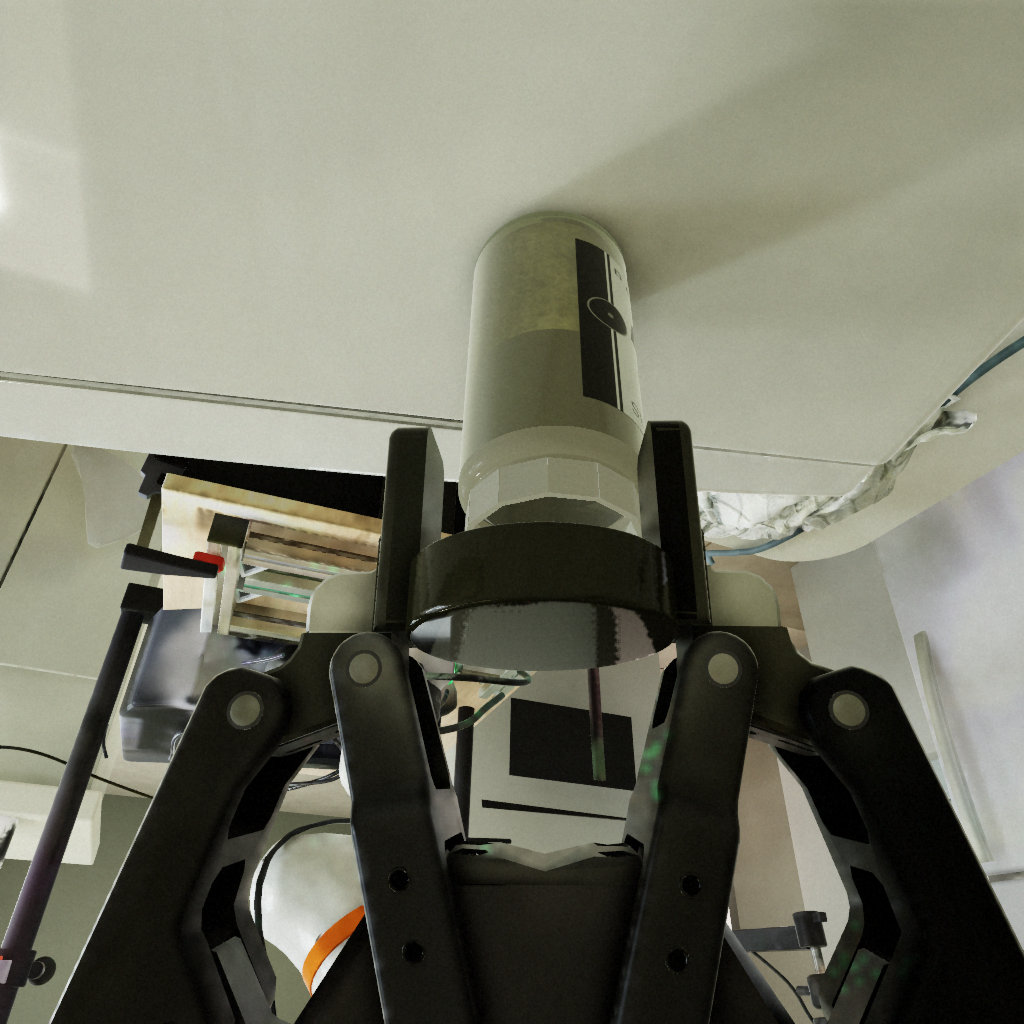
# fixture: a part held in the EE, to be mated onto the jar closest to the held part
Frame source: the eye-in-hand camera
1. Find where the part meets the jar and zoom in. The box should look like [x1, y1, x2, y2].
[330, 200, 800, 670]
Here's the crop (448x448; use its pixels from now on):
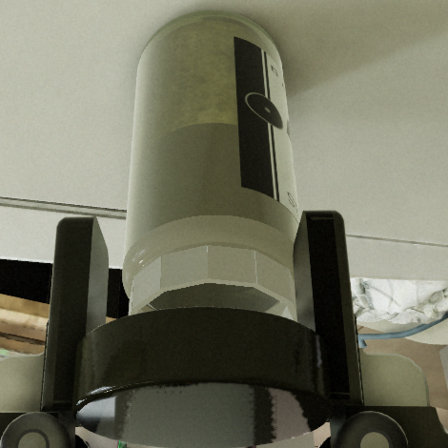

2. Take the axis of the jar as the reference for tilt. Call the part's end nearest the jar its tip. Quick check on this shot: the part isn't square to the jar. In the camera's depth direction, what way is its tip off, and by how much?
Toward the camera, 9°

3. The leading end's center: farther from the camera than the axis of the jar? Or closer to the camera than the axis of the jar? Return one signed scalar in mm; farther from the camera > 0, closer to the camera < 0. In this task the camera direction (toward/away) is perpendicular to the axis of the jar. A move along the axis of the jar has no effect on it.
-22

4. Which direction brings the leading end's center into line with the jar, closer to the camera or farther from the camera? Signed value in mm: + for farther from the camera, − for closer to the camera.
22

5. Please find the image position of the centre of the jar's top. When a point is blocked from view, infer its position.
(213, 329)

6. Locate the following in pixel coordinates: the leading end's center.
(200, 357)

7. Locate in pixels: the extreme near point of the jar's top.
(213, 278)

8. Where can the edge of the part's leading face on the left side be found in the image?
(78, 358)

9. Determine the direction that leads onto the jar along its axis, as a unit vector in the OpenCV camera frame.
[0.02, -0.83, 0.56]

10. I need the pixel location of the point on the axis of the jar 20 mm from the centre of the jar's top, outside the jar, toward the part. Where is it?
(215, 412)

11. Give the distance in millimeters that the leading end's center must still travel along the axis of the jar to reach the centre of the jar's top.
19 mm

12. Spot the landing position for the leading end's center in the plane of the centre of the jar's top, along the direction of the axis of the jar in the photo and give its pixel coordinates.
(200, 271)

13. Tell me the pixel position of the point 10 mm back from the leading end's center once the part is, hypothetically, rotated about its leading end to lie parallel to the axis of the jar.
(200, 408)
